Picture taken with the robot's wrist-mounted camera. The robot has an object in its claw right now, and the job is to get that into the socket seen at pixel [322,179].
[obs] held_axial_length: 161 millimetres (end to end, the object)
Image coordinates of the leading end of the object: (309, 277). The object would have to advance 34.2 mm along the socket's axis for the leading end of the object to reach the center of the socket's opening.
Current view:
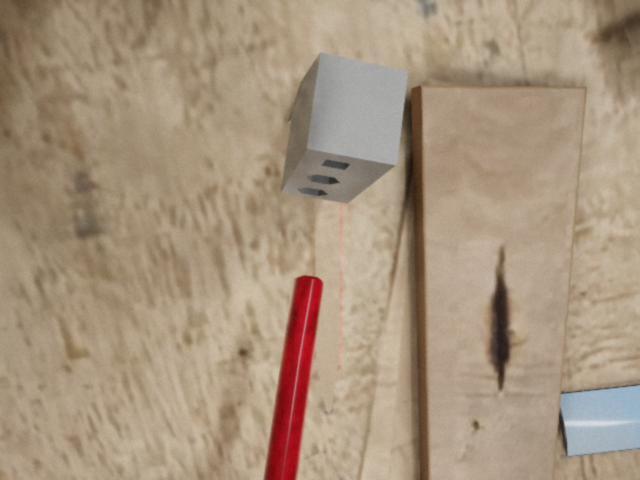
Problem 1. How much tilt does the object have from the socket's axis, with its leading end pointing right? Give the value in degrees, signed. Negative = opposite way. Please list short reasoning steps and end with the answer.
Leading end at (309, 277)
50 mm back along its center line: (284, 444)
If it were straight, that would be at (286, 442)
The difference has a component of 1.5 px left
At about 3.38 px/mm, that's 1.5 / 3.38 = 0.4 mm
Its rear end leans asin(0.4 / 50) = 0° that way
=> 0

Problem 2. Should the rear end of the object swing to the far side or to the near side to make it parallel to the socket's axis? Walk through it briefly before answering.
If it were straight, the object would be seen about 85° from end-on
It's seen about 80° from end-on
Its rear end leans 85 - 80 = 5° to the near side, so its leading end points to the far side
=> Far side

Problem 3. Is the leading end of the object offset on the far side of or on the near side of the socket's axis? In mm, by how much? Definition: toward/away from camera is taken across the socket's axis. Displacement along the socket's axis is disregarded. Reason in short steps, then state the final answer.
Leading end at (309, 277), socket at (322, 179)
Gap along the axis ≈ 34.2 mm
Pushed straight in, it lands at (323, 172)
Its miss has a component of 7.3 px to the near side
Scale that way ≈ 0.78 px/mm
Offset = 7.3 / 0.78 = 9.4 mm
=> Near side, 9.4 mm
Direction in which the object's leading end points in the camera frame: [0.14, -0.96, 0.24]
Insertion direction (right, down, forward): [0.13, -0.98, 0.15]
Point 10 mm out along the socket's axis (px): (318, 208)
